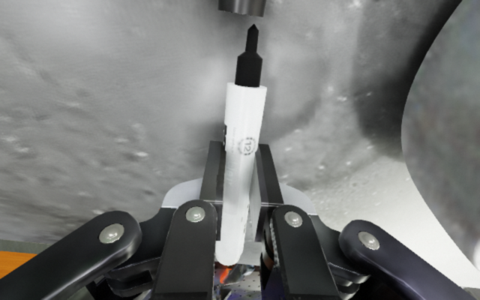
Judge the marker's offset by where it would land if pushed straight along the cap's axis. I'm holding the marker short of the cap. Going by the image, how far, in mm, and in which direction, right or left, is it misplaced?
5.1 mm, right
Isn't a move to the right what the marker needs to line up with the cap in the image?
No
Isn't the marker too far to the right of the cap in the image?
Yes
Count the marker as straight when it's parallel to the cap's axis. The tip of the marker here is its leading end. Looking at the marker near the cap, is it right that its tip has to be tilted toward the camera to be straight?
Yes
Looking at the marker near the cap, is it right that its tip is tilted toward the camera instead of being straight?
No
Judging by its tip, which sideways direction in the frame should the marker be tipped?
Right
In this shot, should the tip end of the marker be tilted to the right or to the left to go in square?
It should be tilted to the right.
